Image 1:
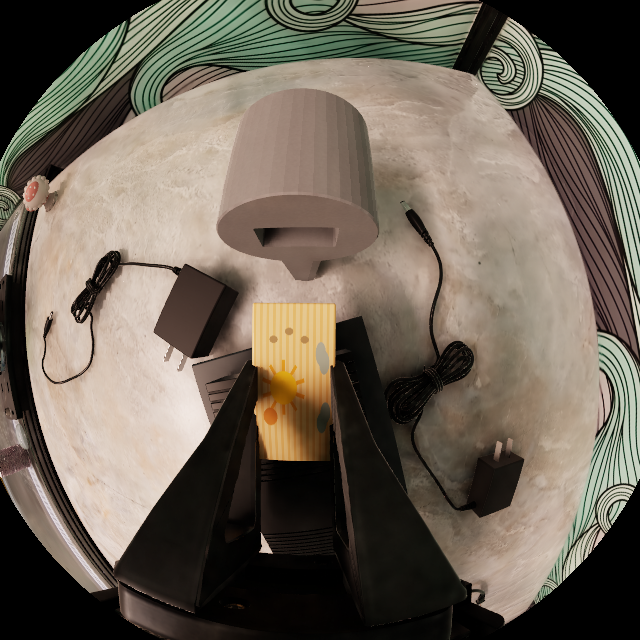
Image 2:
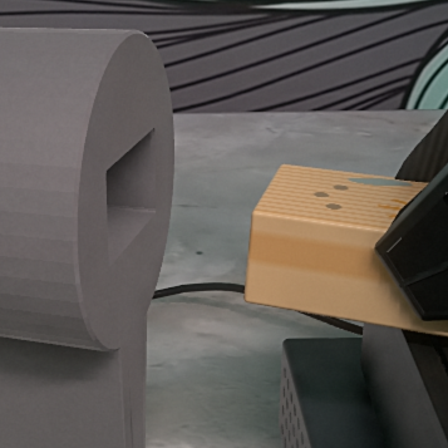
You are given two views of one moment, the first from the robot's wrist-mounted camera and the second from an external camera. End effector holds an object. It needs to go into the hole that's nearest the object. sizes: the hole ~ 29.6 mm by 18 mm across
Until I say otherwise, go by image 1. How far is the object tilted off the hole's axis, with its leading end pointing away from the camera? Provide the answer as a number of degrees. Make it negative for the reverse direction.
-3
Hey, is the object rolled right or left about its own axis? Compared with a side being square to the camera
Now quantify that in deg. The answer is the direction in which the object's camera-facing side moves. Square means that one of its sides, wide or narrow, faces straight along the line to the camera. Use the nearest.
Left, 4°
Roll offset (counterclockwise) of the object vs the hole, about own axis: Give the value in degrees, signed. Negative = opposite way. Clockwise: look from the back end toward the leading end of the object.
-1
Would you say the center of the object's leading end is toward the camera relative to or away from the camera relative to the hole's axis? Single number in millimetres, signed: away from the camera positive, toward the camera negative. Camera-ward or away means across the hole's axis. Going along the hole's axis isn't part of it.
4.6
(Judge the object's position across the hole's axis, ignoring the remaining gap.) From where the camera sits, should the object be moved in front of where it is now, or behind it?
in front
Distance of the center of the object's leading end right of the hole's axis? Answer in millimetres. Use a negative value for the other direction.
-0.1
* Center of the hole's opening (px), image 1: (297, 237)
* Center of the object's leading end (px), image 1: (295, 304)
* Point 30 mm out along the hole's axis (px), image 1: (295, 318)
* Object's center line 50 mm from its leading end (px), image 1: (295, 433)
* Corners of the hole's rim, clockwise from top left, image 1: (252, 228), (339, 227), (335, 246), (262, 247)
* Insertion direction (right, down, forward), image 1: [0.00, -1.00, 0.07]
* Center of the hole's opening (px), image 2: (133, 193)
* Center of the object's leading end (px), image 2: (262, 229)
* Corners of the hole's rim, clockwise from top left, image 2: (105, 171), (154, 127), (155, 212), (108, 268)
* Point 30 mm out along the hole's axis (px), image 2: (295, 206)
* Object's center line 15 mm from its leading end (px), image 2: (347, 241)
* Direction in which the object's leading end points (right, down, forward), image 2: [-0.94, -0.15, 0.32]
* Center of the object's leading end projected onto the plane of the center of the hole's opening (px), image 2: (132, 217)
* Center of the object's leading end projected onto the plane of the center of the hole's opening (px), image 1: (297, 242)
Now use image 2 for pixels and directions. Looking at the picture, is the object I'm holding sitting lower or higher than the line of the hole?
lower
